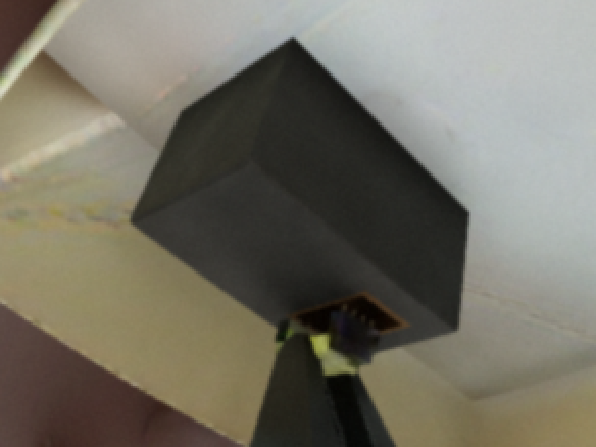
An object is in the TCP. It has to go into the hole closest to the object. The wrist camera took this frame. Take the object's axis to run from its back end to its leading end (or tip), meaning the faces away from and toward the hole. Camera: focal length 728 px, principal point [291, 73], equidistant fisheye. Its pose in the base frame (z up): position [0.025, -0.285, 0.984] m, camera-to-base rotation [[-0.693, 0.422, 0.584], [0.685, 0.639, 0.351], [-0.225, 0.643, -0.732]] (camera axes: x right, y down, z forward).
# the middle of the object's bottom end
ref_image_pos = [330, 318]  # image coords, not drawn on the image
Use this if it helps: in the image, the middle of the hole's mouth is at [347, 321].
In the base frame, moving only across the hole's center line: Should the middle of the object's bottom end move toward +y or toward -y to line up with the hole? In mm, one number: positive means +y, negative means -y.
+3.9
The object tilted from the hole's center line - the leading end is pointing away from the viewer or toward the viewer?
toward
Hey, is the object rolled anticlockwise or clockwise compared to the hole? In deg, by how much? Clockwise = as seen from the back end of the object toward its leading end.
clockwise, 2.5 degrees
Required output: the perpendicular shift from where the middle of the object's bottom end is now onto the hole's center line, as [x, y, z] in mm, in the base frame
[-0.4, 3.9, 0.0]
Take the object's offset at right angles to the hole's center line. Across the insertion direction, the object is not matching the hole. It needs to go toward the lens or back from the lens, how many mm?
Back from the lens, 2.3 mm.
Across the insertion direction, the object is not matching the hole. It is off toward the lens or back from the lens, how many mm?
Toward the lens, 2.3 mm.
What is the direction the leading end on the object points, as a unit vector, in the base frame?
[-0.09, -0.10, -0.99]
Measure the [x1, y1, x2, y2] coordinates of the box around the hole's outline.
[294, 295, 402, 343]
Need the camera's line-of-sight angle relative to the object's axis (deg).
68.3 degrees
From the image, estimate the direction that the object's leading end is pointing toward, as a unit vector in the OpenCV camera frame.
[0.21, -0.74, 0.64]
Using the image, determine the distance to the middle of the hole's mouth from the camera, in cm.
14.2 cm
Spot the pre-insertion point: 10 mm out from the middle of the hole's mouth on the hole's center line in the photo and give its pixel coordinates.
[337, 366]
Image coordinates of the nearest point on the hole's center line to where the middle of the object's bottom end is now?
[345, 327]
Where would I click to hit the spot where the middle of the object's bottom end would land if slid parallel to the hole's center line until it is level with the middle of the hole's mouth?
[332, 312]
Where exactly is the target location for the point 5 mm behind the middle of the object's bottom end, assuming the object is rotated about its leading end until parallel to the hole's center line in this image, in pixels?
[325, 340]
